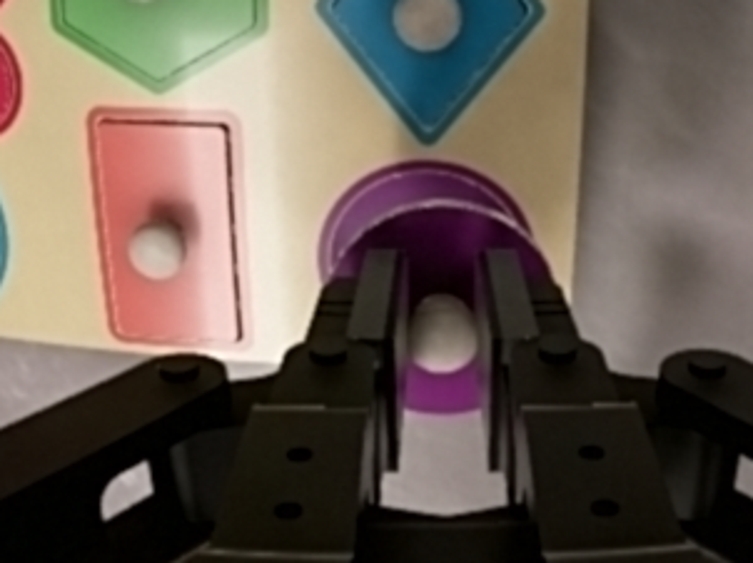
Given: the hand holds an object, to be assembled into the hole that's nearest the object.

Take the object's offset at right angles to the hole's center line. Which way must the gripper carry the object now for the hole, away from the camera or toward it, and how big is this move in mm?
Away from the camera, 8.1 mm.
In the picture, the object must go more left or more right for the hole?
More left
